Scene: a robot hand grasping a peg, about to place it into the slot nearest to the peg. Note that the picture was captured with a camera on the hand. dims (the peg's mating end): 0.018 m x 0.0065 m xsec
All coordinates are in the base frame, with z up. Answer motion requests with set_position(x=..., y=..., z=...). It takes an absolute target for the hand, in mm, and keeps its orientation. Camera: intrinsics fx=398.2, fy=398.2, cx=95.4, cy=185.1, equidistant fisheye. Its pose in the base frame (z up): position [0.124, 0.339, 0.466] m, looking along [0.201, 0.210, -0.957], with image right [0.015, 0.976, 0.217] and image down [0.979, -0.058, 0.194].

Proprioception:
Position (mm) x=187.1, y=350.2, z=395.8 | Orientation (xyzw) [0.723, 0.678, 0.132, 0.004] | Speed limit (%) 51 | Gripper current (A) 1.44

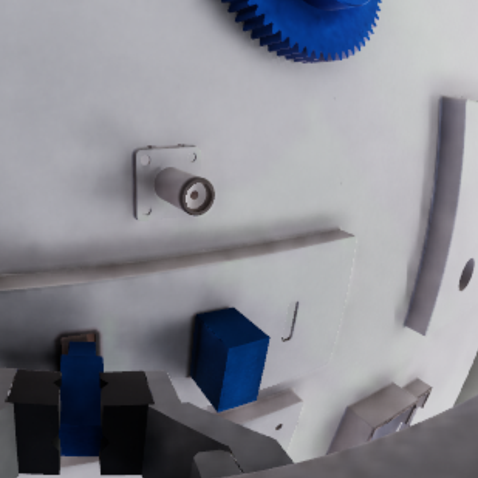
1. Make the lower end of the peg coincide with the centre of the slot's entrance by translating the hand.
set_position(x=187.0, y=349.9, z=394.6)
